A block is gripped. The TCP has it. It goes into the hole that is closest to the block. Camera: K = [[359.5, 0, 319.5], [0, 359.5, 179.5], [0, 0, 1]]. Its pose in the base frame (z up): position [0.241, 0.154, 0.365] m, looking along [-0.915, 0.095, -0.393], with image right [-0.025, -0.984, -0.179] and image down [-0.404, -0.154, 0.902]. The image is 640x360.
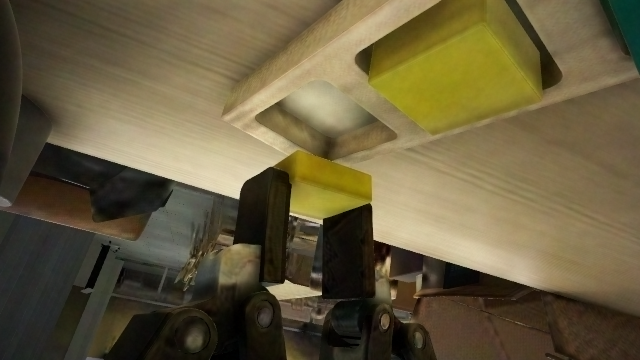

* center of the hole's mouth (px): [324, 127]
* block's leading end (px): [311, 175]
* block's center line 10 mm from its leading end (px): [310, 201]
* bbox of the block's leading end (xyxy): [253, 147, 373, 196]
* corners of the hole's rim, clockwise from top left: [250, 118], [319, 75], [402, 137], [327, 162]
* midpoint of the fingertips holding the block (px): [309, 189]
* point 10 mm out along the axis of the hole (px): [319, 151]
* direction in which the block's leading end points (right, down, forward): [0.04, -0.92, 0.38]
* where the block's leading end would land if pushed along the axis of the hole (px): [318, 142]
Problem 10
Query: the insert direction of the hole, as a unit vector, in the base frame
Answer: [0.00, 0.00, -1.00]
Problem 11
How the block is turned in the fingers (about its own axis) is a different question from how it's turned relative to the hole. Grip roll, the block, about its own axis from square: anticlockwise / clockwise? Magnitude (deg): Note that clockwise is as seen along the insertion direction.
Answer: anticlockwise, 5 degrees
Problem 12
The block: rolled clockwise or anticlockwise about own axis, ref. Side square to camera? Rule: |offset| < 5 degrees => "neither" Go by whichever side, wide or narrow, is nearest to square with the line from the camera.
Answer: clockwise
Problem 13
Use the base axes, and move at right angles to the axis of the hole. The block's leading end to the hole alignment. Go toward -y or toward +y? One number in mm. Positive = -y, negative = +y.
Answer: 2.4
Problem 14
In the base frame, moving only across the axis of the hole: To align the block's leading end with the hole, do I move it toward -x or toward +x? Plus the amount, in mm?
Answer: +x, 11.6 mm
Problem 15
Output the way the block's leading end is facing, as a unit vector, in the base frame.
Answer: [0.02, 0.14, -0.99]
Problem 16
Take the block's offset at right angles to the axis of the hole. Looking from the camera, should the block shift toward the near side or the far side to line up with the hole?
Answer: Near side
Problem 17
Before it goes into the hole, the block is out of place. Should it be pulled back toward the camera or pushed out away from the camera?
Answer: Pulled back
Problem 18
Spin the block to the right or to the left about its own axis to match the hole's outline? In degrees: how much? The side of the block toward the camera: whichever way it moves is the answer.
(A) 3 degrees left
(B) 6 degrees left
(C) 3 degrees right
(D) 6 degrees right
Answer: D
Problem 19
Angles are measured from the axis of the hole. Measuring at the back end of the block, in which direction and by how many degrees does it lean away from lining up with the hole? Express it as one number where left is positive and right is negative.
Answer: -8°
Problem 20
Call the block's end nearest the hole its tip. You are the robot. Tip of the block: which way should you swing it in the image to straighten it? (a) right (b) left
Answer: a
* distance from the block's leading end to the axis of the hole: 11.8 mm
